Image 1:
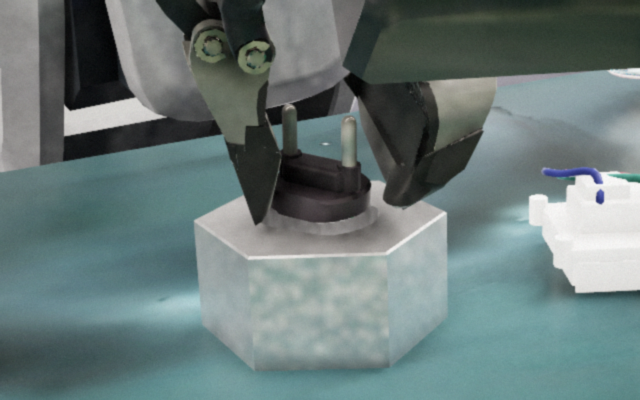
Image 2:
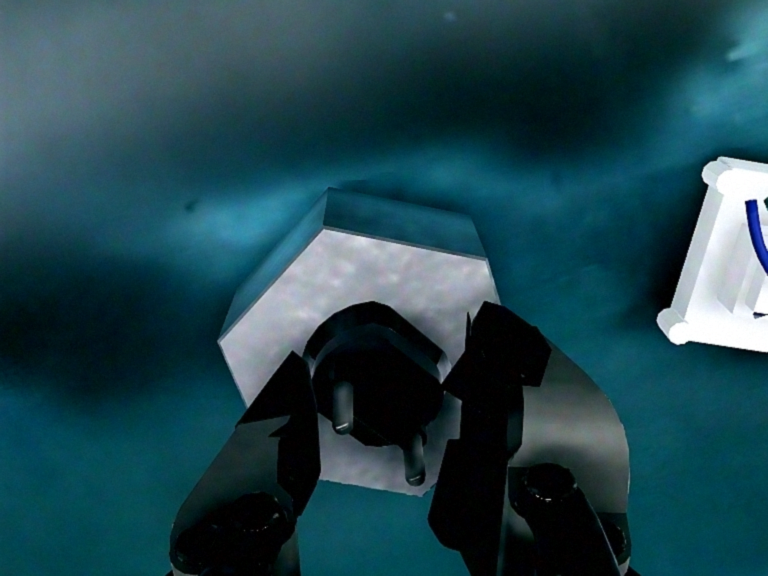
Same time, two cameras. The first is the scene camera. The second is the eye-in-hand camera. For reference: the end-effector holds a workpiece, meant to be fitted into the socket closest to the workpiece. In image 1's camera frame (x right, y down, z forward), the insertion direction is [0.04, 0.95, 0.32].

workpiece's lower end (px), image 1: (319, 204)
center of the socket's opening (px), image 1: (319, 215)
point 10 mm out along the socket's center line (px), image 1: (318, 181)
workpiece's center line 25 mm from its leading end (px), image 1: (318, 120)
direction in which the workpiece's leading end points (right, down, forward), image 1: [0.01, 0.92, 0.40]
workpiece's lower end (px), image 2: (376, 378)
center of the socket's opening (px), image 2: (375, 371)
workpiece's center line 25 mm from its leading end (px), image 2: (379, 447)
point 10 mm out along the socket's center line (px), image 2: (376, 392)
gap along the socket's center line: 3.3 mm
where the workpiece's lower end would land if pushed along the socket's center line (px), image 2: (376, 371)
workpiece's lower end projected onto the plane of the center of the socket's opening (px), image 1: (320, 215)

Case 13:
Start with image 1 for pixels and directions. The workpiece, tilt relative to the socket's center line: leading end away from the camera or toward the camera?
away

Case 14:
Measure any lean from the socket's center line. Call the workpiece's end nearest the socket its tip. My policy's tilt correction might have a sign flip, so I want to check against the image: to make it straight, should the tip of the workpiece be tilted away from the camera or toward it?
The tip should be tilted toward the camera.

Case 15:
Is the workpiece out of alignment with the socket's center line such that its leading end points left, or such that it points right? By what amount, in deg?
left, 1 degree

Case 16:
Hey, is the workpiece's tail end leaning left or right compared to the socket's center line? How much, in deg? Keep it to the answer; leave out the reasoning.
right, 1 degree

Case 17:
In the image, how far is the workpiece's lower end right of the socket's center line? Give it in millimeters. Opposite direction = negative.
0.2
